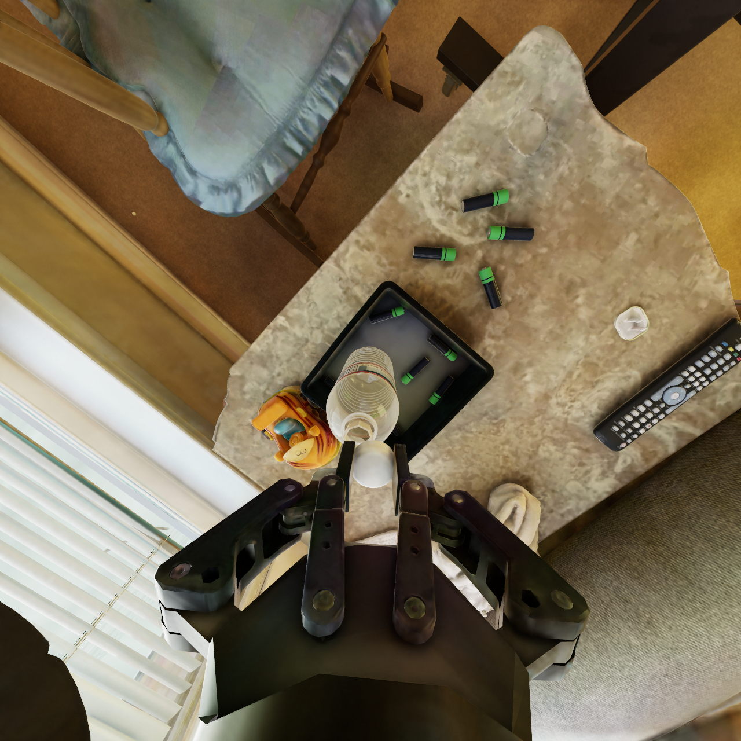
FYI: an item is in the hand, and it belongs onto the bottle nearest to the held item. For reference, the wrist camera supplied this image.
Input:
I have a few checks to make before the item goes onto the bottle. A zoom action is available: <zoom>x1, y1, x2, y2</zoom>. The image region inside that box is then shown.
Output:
<zoom>310, 400, 410, 500</zoom>
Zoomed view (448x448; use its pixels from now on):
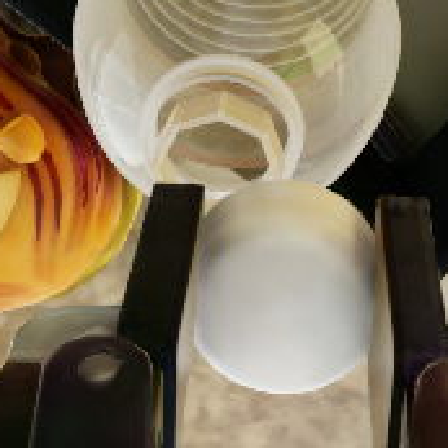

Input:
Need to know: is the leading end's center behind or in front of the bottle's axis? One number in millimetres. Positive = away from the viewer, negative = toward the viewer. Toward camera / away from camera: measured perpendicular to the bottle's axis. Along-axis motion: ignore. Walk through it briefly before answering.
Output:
Leading end at (284, 267), bottle at (215, 172)
Gap along the axis ≈ 30.9 mm
Pushed straight on, it lands at (289, 158)
Its miss has a component of 22.1 px toward the viewer
Scale that way ≈ 5.58 px/mm
Offset = 22.1 / 5.58 = 4.0 mm
Answer: -4.0

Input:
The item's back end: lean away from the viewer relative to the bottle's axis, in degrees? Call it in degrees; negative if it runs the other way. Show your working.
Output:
If it were straight, the item would be seen about 33° from end-on
It's seen about 31° from end-on
Its back end leans 33 - 31 = 2° toward the viewer, so its leading end points away from the viewer
Answer: -2

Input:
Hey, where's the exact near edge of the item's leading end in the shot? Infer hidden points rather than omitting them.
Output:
(294, 179)

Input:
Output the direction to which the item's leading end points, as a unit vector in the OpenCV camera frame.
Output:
[0.03, -0.25, 0.97]

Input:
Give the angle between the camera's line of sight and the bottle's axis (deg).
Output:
29°

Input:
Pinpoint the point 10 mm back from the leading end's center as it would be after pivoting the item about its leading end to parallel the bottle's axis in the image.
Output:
(282, 310)

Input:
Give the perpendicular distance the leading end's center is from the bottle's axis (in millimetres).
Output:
12.2 mm
